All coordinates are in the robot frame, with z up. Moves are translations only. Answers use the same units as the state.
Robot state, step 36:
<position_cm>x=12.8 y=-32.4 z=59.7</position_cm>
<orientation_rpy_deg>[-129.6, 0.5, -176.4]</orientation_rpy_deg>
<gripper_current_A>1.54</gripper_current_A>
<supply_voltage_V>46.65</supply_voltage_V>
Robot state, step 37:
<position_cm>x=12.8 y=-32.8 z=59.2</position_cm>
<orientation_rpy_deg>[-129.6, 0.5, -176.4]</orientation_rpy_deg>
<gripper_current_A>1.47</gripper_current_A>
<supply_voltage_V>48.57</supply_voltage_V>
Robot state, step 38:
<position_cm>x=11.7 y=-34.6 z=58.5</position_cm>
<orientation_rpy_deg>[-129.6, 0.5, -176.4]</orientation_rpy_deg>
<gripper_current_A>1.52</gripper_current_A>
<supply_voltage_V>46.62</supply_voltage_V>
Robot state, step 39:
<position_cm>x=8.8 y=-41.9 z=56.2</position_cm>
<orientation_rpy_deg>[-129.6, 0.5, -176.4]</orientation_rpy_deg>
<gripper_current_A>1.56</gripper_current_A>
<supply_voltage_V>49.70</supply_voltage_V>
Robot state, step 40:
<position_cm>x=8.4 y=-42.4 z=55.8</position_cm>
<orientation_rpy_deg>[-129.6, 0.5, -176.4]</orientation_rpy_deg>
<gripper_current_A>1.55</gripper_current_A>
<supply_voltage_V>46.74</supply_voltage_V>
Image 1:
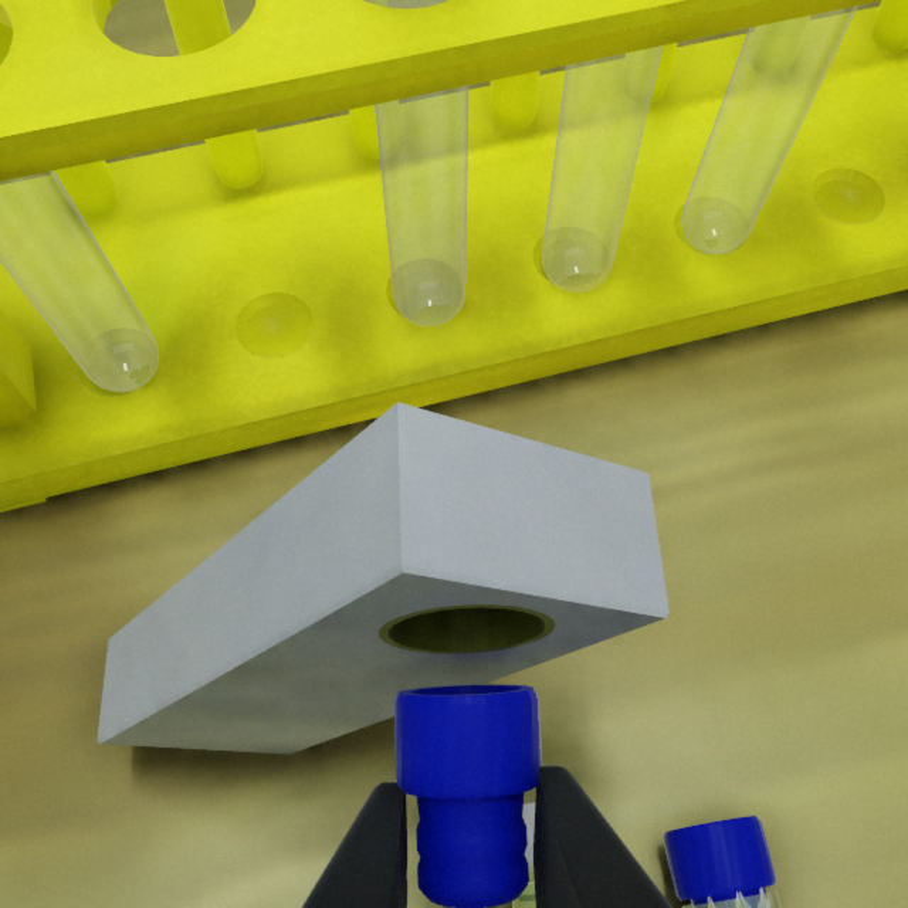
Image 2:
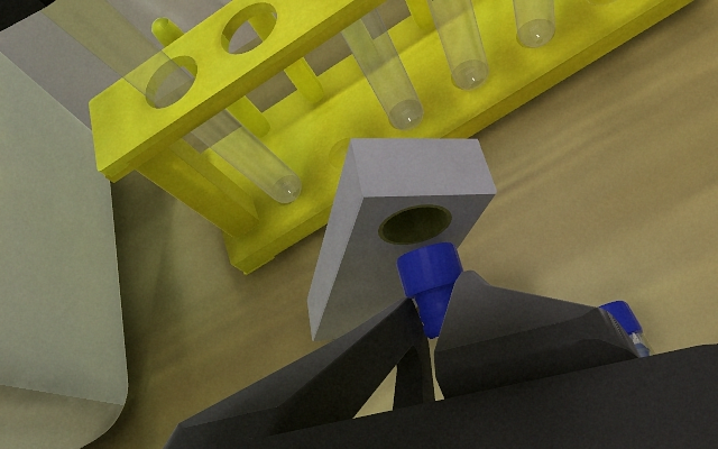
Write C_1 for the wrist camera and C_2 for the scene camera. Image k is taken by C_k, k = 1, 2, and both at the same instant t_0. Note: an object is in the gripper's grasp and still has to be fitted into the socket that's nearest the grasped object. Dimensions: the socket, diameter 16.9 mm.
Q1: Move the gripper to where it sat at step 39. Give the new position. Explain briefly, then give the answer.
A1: Now at x=8.4 y=-42.4 z=55.8
Move by x=0.4 y=0.5 z=0.4
x: 8.4 + 0.4 = 8.8
y: -42.4 + 0.5 = -41.9
z: 55.8 + 0.4 = 56.2
Answer: x=8.8 y=-41.9 z=56.2
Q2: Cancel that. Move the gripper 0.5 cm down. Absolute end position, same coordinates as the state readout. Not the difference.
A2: x=8.4 y=-42.4 z=55.3
